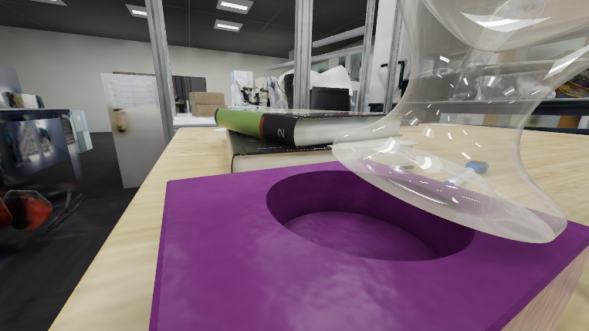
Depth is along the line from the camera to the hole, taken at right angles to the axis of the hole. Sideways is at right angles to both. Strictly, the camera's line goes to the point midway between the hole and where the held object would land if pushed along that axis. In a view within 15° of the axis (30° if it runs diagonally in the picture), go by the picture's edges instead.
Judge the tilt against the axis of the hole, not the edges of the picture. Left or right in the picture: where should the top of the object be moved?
Left

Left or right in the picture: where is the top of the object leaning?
Right

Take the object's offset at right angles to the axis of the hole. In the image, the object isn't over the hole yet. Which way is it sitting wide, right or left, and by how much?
Right, 17.3 mm
